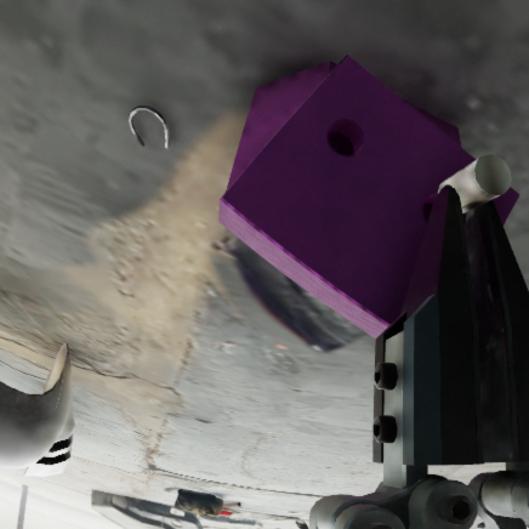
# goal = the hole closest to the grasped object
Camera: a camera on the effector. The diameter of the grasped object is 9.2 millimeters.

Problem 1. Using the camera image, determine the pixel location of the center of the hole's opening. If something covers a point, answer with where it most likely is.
x=440, y=211
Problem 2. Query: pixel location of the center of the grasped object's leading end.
x=455, y=196
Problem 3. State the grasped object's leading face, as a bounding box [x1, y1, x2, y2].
[437, 178, 472, 214]
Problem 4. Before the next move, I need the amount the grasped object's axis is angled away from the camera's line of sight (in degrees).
31
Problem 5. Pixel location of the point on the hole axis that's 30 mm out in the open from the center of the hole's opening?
x=497, y=182
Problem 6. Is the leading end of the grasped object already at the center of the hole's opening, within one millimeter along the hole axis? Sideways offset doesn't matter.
no
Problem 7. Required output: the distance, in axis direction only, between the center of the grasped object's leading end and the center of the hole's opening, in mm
16
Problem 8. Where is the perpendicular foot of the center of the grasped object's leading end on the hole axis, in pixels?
x=468, y=197
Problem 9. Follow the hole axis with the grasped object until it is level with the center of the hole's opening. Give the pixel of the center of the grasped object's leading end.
x=427, y=210
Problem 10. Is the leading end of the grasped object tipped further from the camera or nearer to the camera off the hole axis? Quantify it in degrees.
1° nearer
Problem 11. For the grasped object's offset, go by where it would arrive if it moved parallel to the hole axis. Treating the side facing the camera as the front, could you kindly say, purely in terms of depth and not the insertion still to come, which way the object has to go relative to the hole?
Toward the back
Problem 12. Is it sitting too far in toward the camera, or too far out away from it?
Too far in toward the camera
